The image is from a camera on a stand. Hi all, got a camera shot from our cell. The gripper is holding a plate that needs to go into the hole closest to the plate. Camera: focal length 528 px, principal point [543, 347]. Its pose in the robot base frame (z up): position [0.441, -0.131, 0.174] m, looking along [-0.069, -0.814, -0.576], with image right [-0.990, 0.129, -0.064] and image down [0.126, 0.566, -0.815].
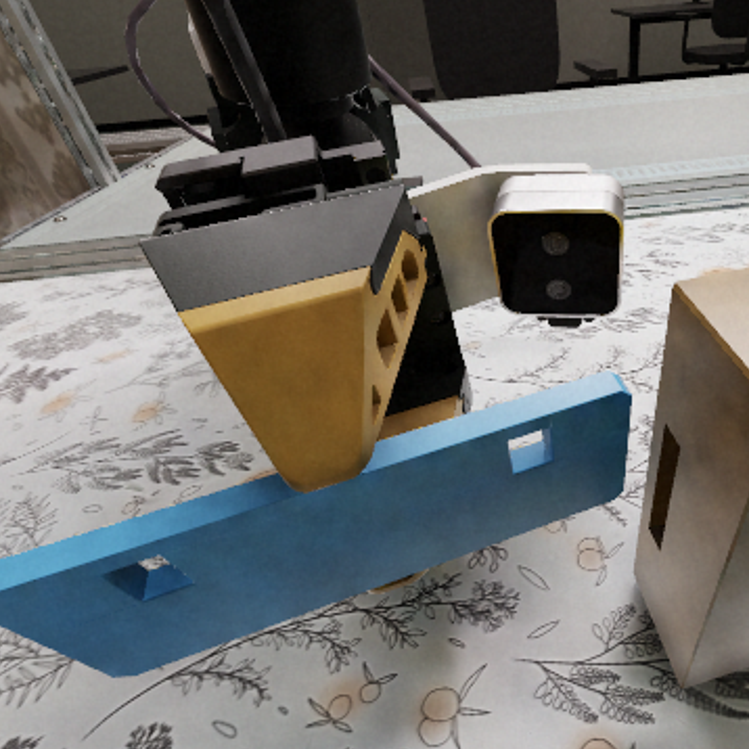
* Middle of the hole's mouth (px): [662, 493]
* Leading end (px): [622, 437]
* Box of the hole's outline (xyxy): [648, 422, 680, 552]
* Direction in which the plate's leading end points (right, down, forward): [0.94, -0.28, 0.21]
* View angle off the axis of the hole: 72°
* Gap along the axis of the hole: 9.1 mm
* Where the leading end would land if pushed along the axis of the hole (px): [656, 429]
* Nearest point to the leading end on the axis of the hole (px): [629, 501]

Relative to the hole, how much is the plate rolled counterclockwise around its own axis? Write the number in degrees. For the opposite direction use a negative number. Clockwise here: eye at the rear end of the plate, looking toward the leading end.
-4

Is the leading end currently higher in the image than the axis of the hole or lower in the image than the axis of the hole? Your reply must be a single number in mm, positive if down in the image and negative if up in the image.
-15.5

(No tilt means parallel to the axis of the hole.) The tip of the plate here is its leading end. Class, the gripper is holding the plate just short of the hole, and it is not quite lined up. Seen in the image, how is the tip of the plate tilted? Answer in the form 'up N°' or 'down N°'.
up 5°

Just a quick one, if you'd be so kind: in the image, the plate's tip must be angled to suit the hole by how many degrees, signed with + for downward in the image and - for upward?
+5°

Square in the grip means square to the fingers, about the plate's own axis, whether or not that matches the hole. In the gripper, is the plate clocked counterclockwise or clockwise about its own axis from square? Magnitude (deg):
0°

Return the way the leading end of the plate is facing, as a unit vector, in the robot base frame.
[-0.98, -0.20, 0.05]

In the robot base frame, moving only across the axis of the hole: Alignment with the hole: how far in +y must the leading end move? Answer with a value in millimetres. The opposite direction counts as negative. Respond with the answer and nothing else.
6.0

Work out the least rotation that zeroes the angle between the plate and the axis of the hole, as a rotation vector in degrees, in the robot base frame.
[0, -3, -4]

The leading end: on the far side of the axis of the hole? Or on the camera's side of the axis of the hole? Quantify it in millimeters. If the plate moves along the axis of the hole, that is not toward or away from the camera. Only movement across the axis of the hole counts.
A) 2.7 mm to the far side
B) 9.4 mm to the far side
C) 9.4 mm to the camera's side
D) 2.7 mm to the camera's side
C

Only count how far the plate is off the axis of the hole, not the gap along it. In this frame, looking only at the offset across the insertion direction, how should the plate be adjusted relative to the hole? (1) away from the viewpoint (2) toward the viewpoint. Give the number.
1

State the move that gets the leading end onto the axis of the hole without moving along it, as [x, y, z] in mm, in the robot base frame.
[-0.8, 6.0, -17.1]
